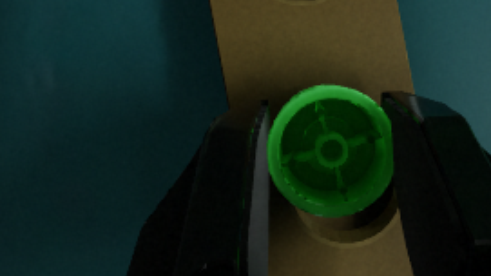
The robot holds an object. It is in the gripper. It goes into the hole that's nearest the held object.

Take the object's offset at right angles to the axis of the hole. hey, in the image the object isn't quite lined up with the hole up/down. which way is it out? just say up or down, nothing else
up

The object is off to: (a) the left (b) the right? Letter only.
a

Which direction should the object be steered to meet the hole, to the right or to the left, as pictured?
It should be steered to the right.
